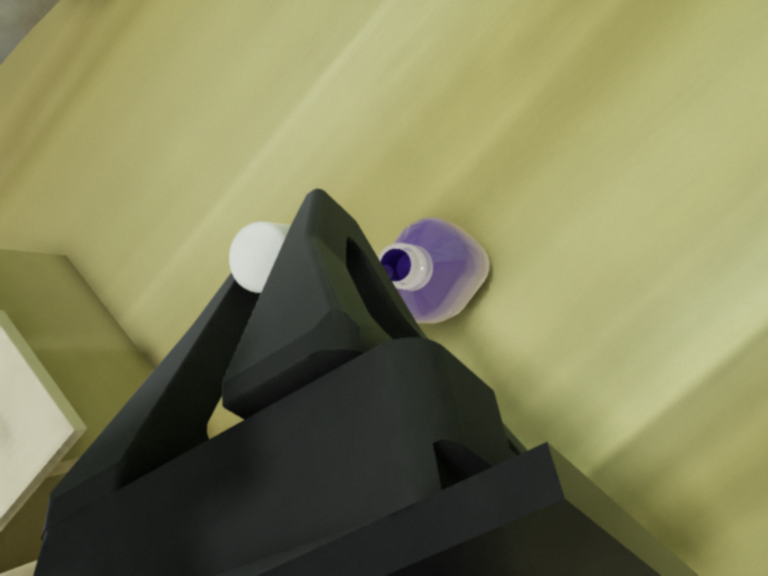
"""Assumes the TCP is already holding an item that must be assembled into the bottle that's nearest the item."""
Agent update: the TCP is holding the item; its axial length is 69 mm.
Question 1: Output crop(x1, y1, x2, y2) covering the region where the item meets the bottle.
crop(320, 220, 420, 320)
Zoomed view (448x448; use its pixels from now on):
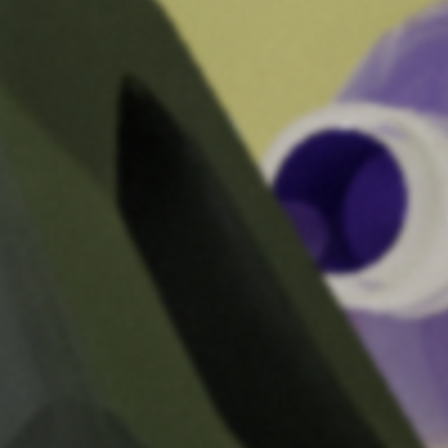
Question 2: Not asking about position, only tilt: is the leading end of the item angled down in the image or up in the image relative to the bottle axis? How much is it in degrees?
Can't tell exactly from this view: probably between 24 degrees up and 21 degrees down. A closer look or another angle would help.
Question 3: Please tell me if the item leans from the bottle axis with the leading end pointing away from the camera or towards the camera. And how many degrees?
Unclear from this view: somewhere between 9 degrees towards and 36 degrees away. A closer look or another angle would help.
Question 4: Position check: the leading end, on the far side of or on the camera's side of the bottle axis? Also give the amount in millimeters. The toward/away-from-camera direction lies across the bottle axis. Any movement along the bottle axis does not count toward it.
Far side, 1.5 mm
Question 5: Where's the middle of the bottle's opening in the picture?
(337, 201)
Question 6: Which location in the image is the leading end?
(306, 236)
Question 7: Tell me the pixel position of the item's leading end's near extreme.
(336, 240)
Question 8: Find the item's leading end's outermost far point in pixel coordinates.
(277, 231)
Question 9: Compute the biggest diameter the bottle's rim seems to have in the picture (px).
143 px
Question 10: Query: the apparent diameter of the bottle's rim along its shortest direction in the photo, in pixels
132 px
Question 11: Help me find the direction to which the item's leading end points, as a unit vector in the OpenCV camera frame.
[0.38, 0.03, 0.92]
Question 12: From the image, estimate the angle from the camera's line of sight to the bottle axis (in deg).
22 degrees
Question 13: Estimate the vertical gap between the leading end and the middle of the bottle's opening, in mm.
0.5 mm
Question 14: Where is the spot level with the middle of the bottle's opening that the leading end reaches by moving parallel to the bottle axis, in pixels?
(309, 236)
